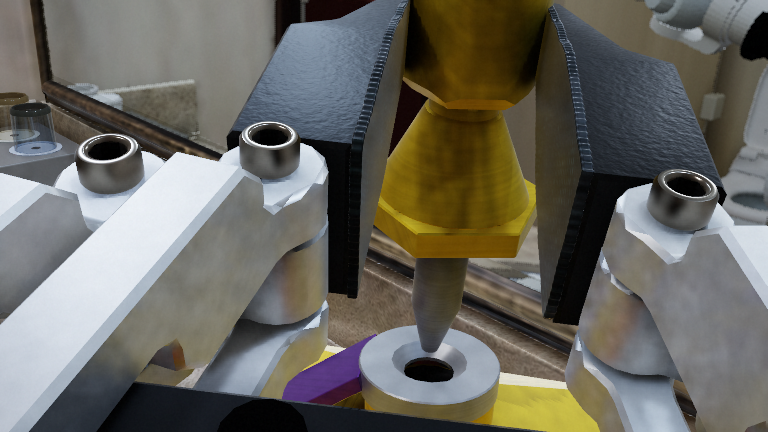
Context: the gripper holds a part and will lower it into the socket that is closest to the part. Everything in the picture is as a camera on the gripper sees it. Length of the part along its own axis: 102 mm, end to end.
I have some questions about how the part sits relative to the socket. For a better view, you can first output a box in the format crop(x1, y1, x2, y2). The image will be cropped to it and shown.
crop(350, 222, 560, 432)
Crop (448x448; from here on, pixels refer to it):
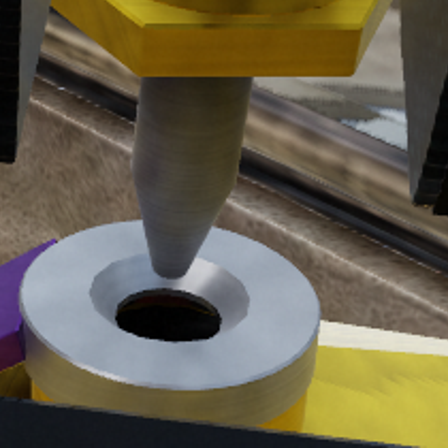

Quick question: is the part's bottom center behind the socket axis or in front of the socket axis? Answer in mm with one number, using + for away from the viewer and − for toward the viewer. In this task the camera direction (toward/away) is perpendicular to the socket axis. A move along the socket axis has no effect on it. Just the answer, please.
-1.6

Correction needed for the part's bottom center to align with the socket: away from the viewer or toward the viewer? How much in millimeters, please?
1.6 mm away

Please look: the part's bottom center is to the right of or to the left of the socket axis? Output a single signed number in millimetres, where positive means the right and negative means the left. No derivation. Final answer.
-0.1

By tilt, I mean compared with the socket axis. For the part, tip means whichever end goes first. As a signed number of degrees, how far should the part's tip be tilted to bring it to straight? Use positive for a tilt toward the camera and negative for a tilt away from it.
+10°

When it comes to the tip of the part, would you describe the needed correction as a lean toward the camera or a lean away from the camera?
Toward
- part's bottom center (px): (170, 266)
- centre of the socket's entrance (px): (169, 295)
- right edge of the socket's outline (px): (243, 301)
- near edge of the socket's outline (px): (166, 338)
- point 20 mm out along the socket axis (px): (181, 115)
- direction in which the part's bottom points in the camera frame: [-0.07, 0.85, 0.52]
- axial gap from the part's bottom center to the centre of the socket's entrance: 4.4 mm
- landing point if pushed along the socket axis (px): (167, 304)
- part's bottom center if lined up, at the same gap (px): (172, 257)
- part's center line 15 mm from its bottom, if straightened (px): (179, 129)
